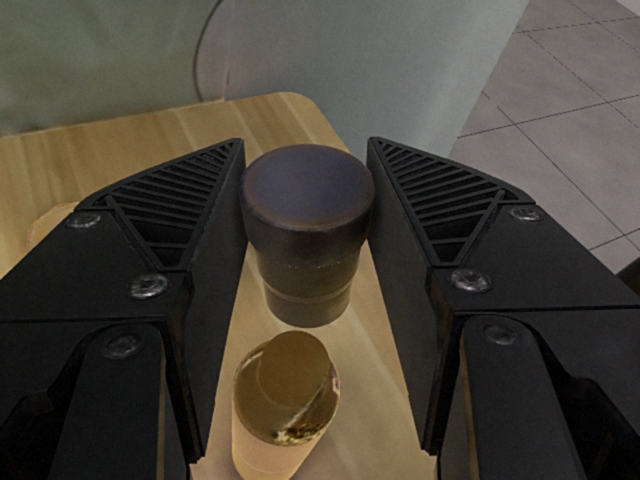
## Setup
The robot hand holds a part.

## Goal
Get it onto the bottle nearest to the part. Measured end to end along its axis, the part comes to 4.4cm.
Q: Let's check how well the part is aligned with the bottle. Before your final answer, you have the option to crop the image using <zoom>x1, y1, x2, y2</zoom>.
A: <zoom>150, 120, 500, 470</zoom>
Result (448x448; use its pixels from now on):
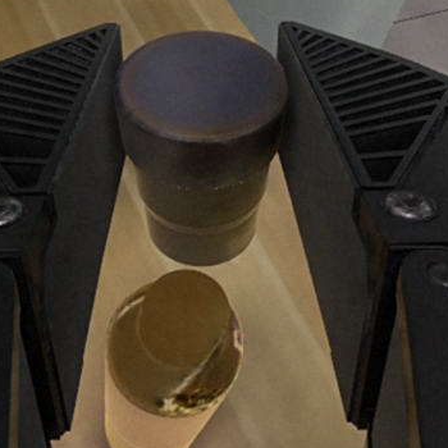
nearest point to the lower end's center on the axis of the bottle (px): (203, 259)
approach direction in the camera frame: [-0.16, 0.58, 0.80]
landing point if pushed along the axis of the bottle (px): (186, 276)
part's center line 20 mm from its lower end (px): (200, 166)
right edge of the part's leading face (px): (255, 231)
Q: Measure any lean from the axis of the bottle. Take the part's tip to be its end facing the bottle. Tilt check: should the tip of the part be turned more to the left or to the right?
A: left
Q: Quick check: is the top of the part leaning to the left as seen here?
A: Yes.
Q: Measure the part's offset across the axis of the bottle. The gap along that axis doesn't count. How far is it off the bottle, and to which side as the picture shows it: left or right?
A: 3.0 mm to the left
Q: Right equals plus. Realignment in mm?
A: 3.0 mm
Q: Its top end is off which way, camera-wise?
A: Away from the camera.
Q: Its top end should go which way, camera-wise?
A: Toward the camera.
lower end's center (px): (201, 220)
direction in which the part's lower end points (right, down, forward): [-0.01, 0.68, 0.73]
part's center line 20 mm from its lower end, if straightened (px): (214, 176)
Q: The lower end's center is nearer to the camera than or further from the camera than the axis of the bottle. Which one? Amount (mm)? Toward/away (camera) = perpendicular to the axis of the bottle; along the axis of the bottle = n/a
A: 9.8 mm further
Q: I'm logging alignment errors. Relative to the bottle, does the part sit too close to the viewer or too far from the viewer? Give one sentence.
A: It sits too far from the viewer.
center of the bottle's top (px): (186, 310)
